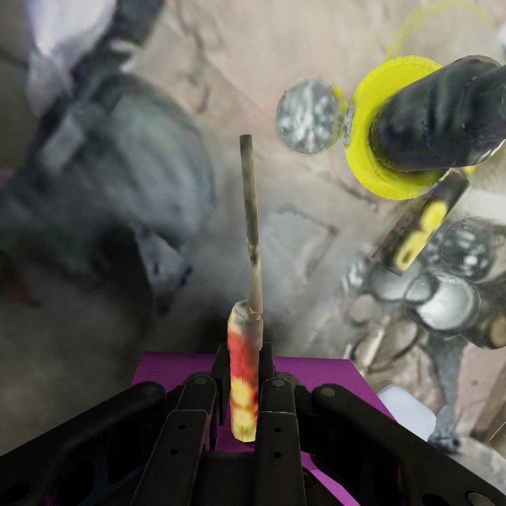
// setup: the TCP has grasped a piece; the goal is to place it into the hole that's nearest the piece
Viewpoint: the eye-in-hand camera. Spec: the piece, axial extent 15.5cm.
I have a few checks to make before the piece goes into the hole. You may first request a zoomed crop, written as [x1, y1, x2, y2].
[160, 300, 320, 460]
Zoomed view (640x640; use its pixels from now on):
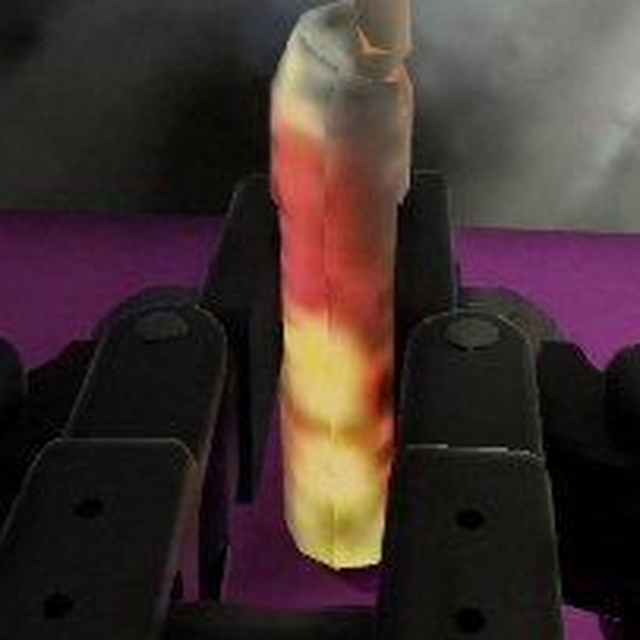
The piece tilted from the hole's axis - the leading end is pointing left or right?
Right
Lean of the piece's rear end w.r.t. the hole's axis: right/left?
Left
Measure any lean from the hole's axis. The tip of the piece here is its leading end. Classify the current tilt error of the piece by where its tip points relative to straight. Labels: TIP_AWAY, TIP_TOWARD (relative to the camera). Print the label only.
TIP_AWAY
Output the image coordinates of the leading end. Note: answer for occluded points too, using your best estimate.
[349, 514]
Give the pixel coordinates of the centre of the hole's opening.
[376, 533]
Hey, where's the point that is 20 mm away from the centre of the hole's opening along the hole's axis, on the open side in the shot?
[393, 409]
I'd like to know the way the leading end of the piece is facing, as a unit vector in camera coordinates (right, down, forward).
[0.02, 0.97, 0.23]
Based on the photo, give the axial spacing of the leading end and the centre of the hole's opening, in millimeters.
2.3 mm
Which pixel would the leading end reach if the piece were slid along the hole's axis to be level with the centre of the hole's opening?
[348, 528]
